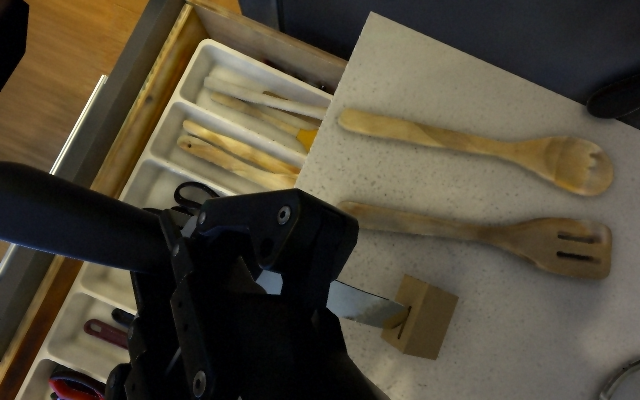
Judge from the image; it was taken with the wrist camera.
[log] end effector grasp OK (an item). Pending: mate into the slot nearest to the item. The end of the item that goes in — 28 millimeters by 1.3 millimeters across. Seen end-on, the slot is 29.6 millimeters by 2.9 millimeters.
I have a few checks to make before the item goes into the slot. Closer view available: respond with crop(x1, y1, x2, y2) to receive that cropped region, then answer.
crop(320, 250, 440, 370)
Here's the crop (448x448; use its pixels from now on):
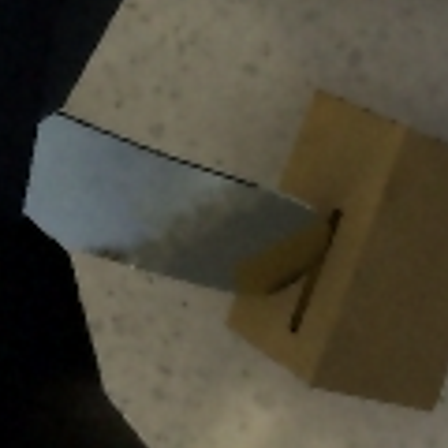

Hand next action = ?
Roll the item 21° counterclockwise, as seen from its rear end. Shift the item 1.7 mm down in the image. Then slide it straight in.

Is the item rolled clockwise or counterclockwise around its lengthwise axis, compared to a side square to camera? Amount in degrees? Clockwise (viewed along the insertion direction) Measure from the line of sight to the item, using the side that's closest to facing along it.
Clockwise, 33°
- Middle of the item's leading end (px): [315, 261]
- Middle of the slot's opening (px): [315, 270]
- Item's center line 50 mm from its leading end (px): [165, 218]
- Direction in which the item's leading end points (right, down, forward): [0.76, 0.38, 0.52]
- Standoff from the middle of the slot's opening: 0.2 mm
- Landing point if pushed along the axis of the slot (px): [316, 262]
